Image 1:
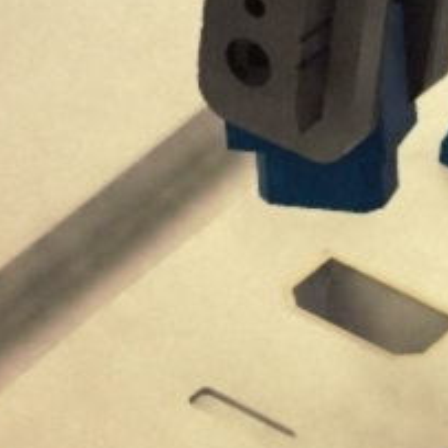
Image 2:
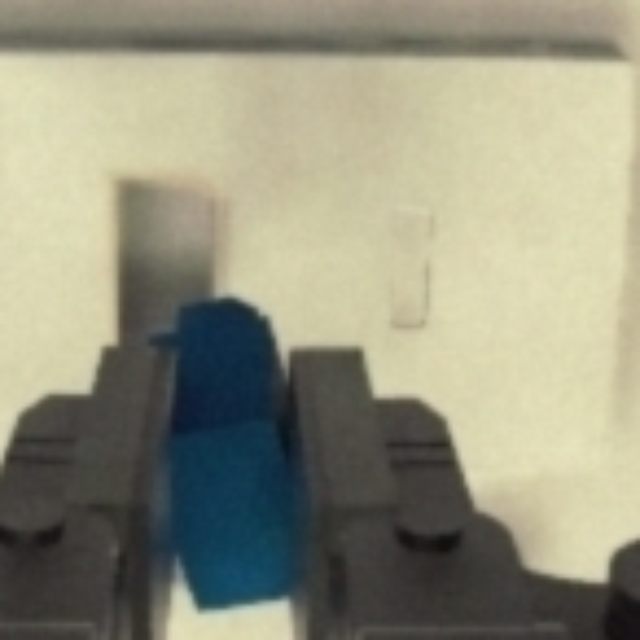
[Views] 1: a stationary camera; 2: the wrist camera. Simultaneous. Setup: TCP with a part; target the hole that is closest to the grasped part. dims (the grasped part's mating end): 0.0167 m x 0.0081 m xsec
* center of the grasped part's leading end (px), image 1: [326, 195]
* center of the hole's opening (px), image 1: [371, 309]
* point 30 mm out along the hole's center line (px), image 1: [395, 124]
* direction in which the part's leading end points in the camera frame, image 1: [0.05, 0.86, 0.51]
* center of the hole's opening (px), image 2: [166, 265]
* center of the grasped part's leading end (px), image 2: [234, 365]
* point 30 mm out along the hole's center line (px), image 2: [174, 353]
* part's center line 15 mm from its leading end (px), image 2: [233, 451]
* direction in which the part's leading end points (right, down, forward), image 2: [0.01, -0.45, 0.89]
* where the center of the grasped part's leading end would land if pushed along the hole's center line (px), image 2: [223, 305]
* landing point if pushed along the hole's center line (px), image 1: [312, 318]
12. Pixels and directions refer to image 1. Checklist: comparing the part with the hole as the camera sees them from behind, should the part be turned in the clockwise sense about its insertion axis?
Yes
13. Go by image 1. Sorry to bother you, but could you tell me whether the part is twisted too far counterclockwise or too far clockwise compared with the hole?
Counterclockwise
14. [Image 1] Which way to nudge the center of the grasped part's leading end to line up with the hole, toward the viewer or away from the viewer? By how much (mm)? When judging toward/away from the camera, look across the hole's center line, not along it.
3.3 mm away
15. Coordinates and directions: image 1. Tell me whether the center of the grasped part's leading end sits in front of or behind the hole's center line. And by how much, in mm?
3.3 mm in front
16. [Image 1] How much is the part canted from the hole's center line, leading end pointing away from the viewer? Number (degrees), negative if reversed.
-10
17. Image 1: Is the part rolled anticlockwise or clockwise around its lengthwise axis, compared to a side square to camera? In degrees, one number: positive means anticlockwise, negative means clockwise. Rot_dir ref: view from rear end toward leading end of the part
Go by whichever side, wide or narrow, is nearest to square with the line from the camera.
-21
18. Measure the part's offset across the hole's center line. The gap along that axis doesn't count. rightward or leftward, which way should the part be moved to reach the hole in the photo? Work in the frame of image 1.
rightward
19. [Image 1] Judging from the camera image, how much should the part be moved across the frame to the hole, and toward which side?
7.4 mm toward the right
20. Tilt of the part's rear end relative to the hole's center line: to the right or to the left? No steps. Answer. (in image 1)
left
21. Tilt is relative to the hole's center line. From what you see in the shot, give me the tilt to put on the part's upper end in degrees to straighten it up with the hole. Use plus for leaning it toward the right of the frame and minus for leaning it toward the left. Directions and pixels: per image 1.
10°
